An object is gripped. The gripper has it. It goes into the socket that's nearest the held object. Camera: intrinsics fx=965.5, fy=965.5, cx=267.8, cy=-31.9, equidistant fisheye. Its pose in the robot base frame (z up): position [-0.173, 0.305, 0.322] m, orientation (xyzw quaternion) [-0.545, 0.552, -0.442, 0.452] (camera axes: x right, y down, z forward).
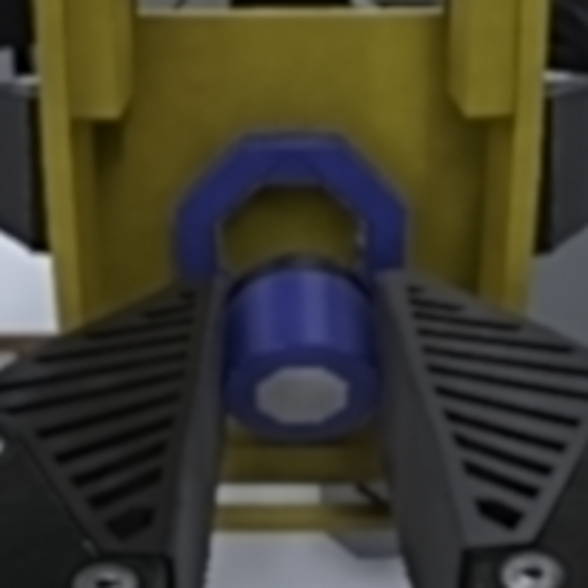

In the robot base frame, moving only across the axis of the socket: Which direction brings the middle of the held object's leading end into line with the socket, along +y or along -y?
+y
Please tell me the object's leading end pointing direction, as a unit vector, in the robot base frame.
[0.97, 0.01, 0.25]
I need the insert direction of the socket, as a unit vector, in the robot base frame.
[1.00, 0.00, -0.09]
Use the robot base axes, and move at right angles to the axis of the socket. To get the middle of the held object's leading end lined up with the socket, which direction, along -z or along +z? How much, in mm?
+z, 3.7 mm
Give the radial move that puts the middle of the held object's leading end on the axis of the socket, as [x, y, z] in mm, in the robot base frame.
[0.3, 0.8, 3.7]
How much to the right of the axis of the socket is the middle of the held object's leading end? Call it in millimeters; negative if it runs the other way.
0.6
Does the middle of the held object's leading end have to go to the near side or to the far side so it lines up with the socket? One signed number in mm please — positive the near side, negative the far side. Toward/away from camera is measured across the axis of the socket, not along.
3.7
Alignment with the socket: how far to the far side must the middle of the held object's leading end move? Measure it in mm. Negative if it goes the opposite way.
-3.7
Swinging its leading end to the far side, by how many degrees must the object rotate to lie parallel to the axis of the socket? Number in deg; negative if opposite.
19.3
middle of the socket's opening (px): (290,255)
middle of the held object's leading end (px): (297,296)
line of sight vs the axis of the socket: 23.7°
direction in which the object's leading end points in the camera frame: [-0.01, -0.44, 0.90]
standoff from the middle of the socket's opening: 7.3 mm
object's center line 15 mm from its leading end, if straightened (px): (299,344)
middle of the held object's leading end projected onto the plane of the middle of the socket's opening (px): (296,276)
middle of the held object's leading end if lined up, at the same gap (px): (291,274)
